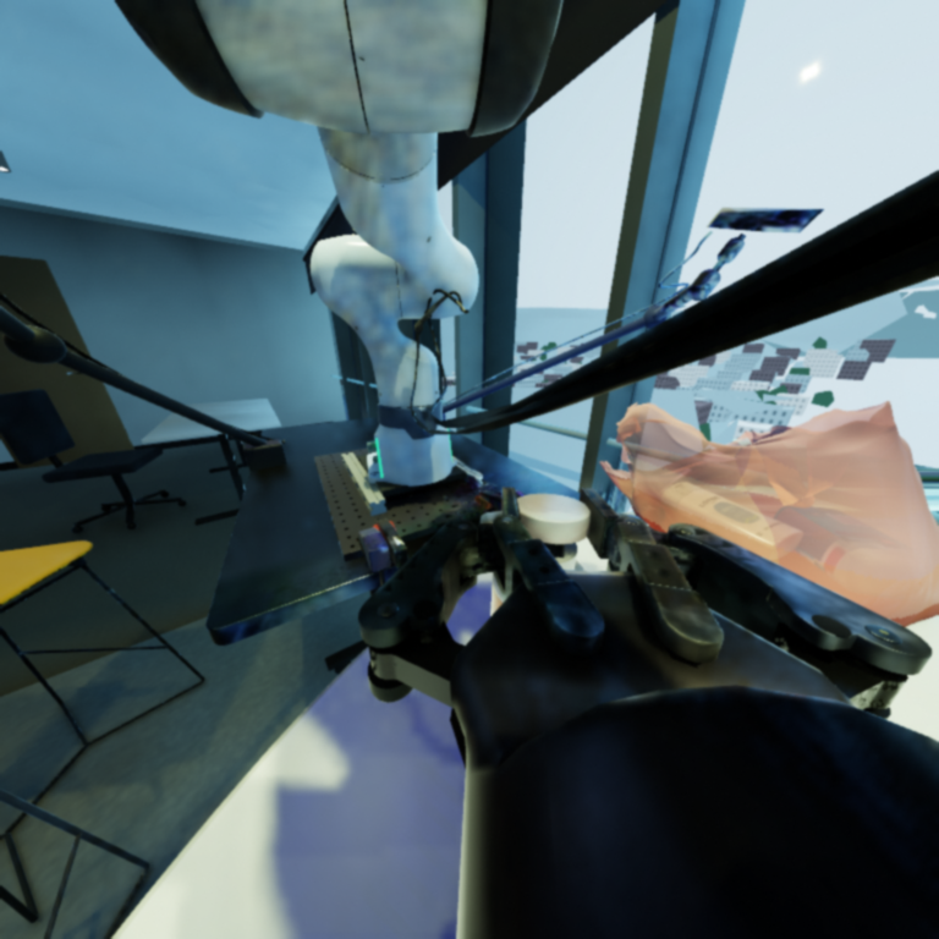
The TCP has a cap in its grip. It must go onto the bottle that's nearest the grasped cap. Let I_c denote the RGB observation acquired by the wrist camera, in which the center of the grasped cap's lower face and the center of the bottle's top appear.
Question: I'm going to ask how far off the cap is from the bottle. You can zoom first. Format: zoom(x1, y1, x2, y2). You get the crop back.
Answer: zoom(490, 490, 620, 620)
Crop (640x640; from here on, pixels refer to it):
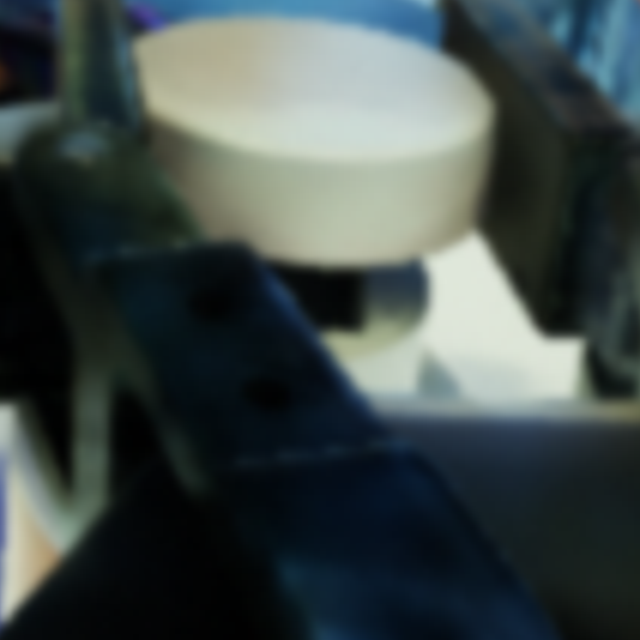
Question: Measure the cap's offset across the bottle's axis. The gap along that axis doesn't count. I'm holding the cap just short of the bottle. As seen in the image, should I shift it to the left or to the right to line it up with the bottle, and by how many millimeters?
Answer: To the left, 1.1 mm
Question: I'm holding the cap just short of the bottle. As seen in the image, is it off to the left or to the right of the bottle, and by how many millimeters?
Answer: To the right, 1.1 mm
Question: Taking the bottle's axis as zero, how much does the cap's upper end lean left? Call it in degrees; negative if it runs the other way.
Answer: 2.9
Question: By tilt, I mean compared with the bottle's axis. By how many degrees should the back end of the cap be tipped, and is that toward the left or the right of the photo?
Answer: 2.9°, toward the right.
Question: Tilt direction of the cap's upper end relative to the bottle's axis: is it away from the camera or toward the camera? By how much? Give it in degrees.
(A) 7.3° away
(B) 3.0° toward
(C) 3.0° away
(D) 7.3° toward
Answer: A
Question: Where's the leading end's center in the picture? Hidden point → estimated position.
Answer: (291, 178)
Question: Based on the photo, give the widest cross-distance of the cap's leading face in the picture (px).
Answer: 380 px
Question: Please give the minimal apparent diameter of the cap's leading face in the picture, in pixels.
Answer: 156 px
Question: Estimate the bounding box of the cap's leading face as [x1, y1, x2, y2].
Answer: [109, 107, 485, 270]
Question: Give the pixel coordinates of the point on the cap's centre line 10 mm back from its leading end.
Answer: (297, 94)
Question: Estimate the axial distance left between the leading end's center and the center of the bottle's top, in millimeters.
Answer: 11.0 mm
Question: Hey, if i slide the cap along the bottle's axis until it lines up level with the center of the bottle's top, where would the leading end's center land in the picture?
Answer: (280, 260)
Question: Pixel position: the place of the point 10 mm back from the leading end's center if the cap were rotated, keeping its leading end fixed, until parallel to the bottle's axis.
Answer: (302, 99)
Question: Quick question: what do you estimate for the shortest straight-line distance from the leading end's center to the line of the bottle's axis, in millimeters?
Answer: 1.2 mm
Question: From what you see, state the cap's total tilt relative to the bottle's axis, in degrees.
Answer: 7.9°
